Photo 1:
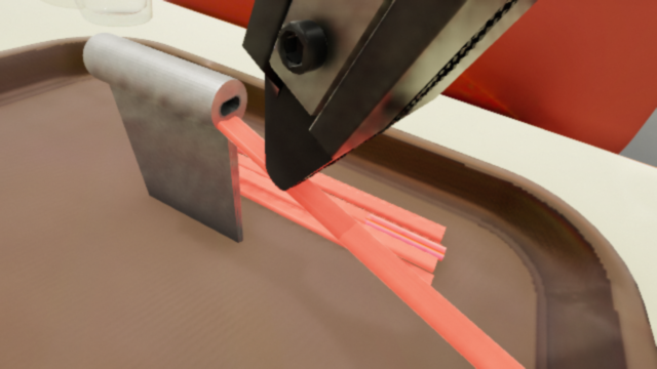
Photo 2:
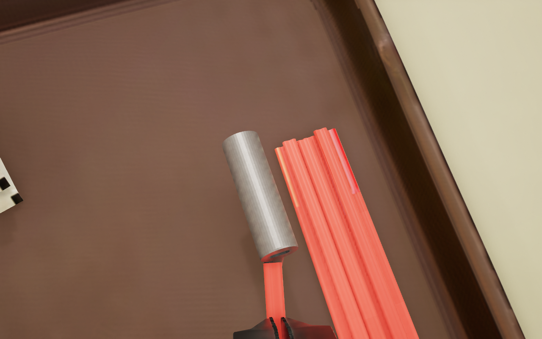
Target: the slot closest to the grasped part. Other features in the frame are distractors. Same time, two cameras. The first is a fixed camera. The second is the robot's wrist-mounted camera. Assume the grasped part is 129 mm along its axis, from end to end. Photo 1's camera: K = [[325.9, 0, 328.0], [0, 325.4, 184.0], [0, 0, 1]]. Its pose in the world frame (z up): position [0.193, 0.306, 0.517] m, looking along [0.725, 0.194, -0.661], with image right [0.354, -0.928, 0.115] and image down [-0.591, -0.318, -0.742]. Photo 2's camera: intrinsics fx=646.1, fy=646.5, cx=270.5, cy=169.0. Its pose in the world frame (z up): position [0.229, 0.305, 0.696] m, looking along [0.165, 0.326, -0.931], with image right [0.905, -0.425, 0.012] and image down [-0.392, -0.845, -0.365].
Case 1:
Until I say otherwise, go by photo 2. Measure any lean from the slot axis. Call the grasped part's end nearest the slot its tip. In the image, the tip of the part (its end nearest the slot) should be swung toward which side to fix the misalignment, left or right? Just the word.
left
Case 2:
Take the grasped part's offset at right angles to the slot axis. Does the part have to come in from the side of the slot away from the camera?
Yes
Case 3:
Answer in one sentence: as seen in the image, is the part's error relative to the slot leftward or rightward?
Its error is leftward.
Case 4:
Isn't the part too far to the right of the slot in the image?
No
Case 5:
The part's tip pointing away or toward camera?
toward
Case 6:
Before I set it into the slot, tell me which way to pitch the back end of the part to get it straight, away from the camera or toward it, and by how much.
Toward the camera by 7°
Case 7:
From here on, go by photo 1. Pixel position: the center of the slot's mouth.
x=230, y=106
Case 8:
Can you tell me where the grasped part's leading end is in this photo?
x=228, y=122
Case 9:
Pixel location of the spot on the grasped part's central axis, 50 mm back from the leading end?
x=373, y=253
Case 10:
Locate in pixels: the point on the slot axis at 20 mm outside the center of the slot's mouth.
x=295, y=131
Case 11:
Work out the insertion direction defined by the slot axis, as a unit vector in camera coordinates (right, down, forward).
[-0.88, -0.38, 0.27]
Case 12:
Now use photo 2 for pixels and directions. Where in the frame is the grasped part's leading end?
x=272, y=263
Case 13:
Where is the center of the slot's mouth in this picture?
x=279, y=254
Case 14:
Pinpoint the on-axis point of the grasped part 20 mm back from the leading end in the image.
x=276, y=320
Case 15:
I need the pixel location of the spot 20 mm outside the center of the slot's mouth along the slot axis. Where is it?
x=298, y=308
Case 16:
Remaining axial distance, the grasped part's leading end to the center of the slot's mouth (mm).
1.6 mm
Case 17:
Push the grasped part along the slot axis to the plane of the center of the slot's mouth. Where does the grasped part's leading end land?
x=271, y=258
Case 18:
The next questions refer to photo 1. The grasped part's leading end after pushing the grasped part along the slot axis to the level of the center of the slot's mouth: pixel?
x=223, y=120
